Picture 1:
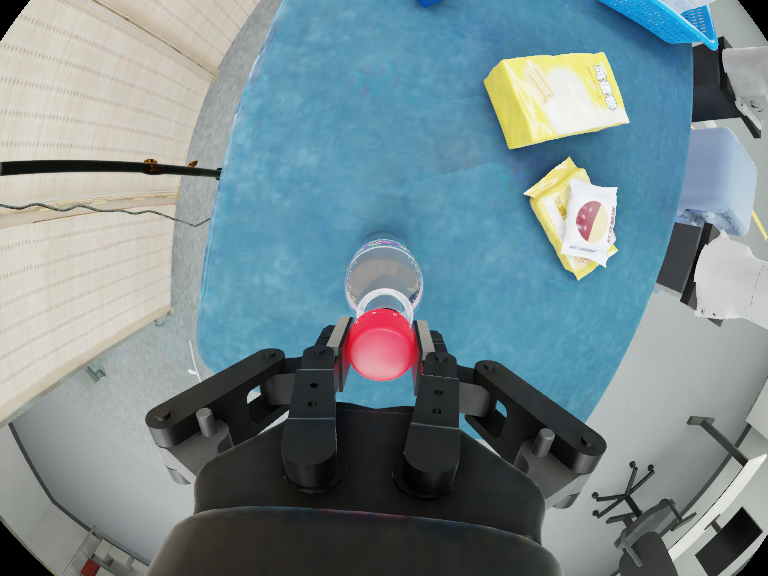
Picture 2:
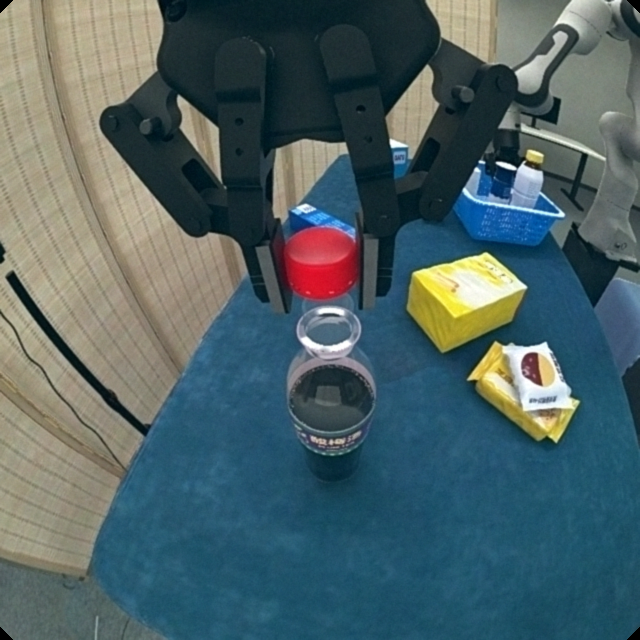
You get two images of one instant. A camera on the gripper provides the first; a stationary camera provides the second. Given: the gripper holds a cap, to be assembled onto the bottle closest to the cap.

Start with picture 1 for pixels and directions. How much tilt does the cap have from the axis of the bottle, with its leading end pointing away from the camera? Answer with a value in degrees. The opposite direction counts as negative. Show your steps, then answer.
Leading end at (382,337)
10 mm back along its center line: (381,348)
If it were straight, that would be at (382,346)
The difference has a component of 1.4 px away from the camera
At about 1.95 px/mm, that's 1.4 / 1.95 = 0.7 mm
Its tail end leans asin(0.7 / 10) = 4° that way, so its leading end points towards the camera
Answer: -4
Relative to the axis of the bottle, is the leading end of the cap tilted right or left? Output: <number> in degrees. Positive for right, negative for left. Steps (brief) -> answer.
Leading end at (382,337)
10 mm back along its center line: (381,348)
If it were straight, that would be at (382,346)
The difference has a component of 0.6 px left
At about 2.2 px/mm, that's 0.6 / 2.2 = 0.3 mm
Its tail end leans asin(0.3 / 10) = 2° that way, so its leading end points right
Answer: 2
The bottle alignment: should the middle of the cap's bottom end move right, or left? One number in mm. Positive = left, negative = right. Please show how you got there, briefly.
Leading end at (382,337), bottle at (385,326)
Gap along the axis ≈ 16.4 mm
Pushed straight on, it lands at (382,324)
Its miss has a component of 3.4 px left
Scale that way ≈ 1.88 px/mm
Offset = 3.4 / 1.88 = 1.8 mm
Answer: -1.8
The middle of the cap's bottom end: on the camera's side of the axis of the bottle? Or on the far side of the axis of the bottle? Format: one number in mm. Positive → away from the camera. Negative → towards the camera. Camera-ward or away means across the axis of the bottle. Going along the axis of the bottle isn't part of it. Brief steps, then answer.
Picture 1: leading end at (382,337), bottle at (385,326)
Picture 2: leading end at (322,275), bottle at (327,304)
Let g be the gap along the axis, d the offset away from picture 1's camera, and s the offset to the right in picture 1
s ≈ -1.8 mm
In picture 1 it looks 5.0 mm out along the axis: 0.4 g + 0.92 d + 0.01 s = 5.0
In picture 2 it looks 13.0 mm out along the axis: 0.73 g - 0.68 d + 0.02 s = 13.0
Solving: g = 16.3 mm, d = -1.6 mm
Answer: -1.6
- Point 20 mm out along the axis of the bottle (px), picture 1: (385,343)
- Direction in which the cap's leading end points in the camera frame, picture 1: [0.02, -0.35, 0.94]
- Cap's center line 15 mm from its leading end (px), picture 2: (319,248)
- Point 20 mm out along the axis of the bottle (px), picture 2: (326,270)
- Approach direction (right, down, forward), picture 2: [0.05, 0.69, 0.72]
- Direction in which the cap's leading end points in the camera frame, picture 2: [0.07, 0.64, 0.77]
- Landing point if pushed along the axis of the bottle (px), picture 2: (323,302)
